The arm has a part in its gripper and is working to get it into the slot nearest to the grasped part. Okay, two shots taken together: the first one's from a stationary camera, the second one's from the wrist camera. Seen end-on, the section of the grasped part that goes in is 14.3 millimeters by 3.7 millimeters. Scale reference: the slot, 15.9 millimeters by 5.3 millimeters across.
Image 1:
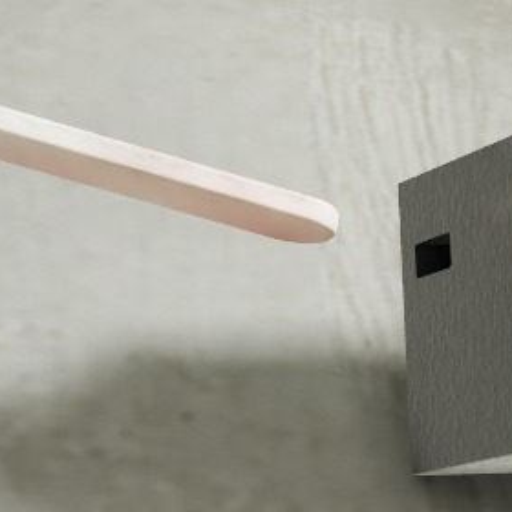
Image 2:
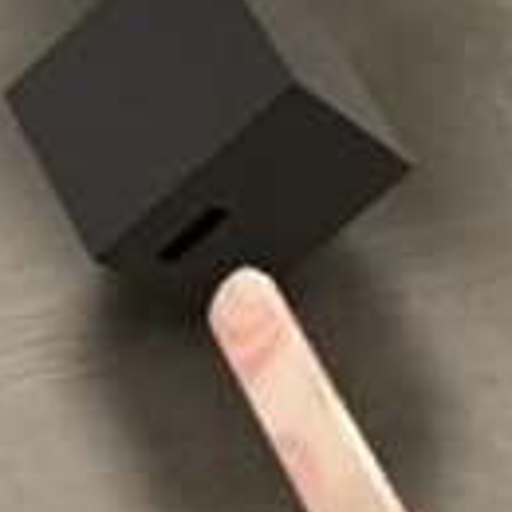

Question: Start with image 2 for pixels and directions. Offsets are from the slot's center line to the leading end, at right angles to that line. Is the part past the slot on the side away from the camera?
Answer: No
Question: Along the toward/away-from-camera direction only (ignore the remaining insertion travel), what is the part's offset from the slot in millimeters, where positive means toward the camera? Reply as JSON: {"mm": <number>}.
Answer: {"mm": 5}
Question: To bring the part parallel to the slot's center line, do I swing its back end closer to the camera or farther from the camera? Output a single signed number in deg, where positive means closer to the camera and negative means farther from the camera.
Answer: -15.6
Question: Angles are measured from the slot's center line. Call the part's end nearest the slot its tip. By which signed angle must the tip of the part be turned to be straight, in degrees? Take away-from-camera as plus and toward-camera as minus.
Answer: -15.6°
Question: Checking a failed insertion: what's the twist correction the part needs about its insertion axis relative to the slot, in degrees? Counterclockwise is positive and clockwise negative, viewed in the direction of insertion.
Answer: -5.0°
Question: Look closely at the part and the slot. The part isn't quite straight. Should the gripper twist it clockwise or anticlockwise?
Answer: clockwise
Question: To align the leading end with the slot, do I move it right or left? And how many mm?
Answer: left, 2 mm
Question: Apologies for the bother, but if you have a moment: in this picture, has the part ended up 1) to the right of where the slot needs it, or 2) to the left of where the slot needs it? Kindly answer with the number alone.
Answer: 1
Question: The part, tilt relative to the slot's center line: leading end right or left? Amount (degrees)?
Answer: right, 1.0°
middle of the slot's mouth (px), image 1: (432, 255)
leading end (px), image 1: (332, 229)
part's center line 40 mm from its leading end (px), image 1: (85, 158)
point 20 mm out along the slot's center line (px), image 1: (307, 256)
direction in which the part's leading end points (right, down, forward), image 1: [0.89, 0.25, 0.38]
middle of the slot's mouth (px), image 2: (192, 235)
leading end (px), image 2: (231, 285)
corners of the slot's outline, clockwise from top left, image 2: (154, 257), (213, 205), (229, 214), (171, 264)
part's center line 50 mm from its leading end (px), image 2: (327, 463)
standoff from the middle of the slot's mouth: 17 mm
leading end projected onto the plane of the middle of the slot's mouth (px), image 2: (193, 219)
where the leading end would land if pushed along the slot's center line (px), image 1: (439, 228)
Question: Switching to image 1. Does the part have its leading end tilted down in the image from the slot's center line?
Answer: yes
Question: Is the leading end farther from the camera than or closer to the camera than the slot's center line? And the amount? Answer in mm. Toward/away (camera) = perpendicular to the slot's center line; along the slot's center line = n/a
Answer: closer, 3 mm
